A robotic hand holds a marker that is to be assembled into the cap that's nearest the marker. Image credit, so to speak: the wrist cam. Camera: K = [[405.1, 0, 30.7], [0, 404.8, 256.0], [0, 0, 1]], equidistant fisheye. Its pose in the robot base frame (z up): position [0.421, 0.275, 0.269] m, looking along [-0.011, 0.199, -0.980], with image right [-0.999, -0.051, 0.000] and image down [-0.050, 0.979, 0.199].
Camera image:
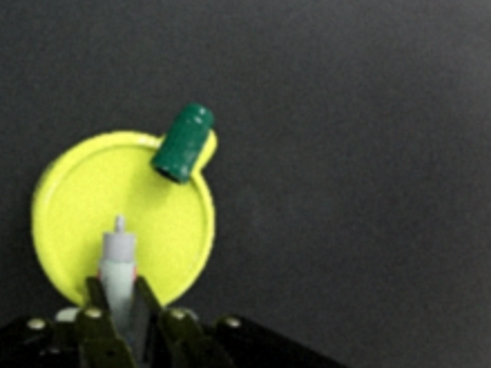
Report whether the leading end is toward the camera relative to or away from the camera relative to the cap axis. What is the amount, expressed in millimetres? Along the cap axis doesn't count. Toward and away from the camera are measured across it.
Unclear from this view: probably between 25 mm toward and 0 mm. I'd look again from closer, or from another side.
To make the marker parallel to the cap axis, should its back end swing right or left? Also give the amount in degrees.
27.4 degrees left
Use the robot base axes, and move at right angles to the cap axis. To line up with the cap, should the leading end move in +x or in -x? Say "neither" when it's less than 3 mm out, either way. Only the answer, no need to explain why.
-x
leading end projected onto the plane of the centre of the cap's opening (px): [149, 162]
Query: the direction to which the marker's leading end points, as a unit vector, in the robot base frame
[0.02, -1.00, -0.07]
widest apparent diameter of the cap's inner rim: 35 px
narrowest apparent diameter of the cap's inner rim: 6 px
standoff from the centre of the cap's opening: 25 mm
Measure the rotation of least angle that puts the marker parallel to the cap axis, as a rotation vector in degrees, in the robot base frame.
[-4, 2, -27]
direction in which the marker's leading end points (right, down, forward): [0.03, -0.99, -0.13]
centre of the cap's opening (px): [166, 175]
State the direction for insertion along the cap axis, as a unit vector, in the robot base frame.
[-0.44, -0.90, 0.00]
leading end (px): [120, 214]
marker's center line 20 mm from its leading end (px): [117, 262]
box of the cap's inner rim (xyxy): [151, 166, 181, 184]
